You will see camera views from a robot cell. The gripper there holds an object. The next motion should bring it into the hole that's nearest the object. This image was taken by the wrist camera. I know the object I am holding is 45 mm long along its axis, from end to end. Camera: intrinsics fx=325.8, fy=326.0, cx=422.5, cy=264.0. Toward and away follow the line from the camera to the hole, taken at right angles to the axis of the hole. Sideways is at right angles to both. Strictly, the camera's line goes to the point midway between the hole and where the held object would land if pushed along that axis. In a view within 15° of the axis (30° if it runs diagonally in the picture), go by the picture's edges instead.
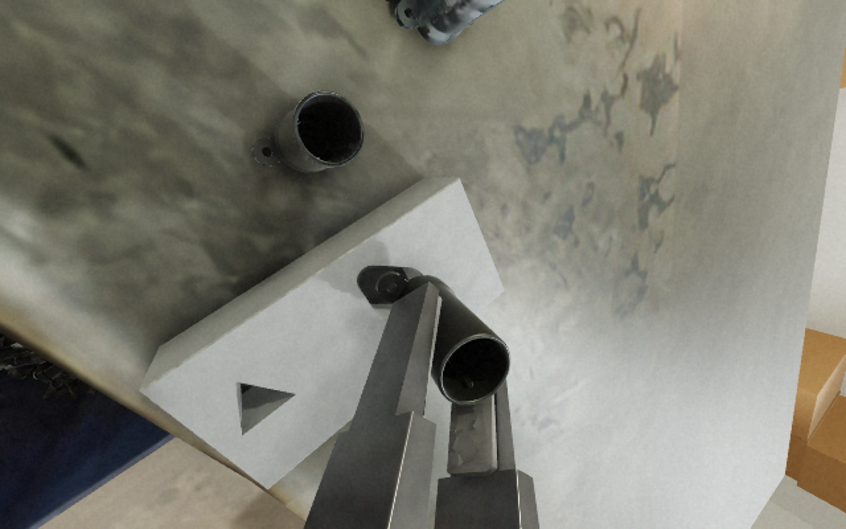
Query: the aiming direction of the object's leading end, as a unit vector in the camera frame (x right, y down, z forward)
[-0.31, -0.28, 0.91]
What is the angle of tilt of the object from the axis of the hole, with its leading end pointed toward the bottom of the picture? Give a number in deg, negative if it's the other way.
-8
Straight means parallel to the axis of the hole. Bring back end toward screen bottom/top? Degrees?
Toward screen top, 8°
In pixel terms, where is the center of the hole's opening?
(402, 296)
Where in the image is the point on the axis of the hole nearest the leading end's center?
(420, 309)
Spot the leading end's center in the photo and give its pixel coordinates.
(422, 304)
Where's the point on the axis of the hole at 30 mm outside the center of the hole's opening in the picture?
(438, 322)
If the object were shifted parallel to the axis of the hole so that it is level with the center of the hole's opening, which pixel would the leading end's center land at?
(404, 291)
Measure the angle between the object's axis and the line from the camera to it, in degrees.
30
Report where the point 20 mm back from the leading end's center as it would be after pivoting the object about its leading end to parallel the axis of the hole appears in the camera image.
(451, 324)
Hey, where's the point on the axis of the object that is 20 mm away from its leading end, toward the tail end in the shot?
(441, 328)
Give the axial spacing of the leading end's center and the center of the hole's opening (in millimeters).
16.4
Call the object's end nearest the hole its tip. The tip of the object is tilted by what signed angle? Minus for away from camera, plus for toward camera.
-6°
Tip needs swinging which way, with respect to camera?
Toward the camera.
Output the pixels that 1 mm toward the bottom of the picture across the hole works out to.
2.4
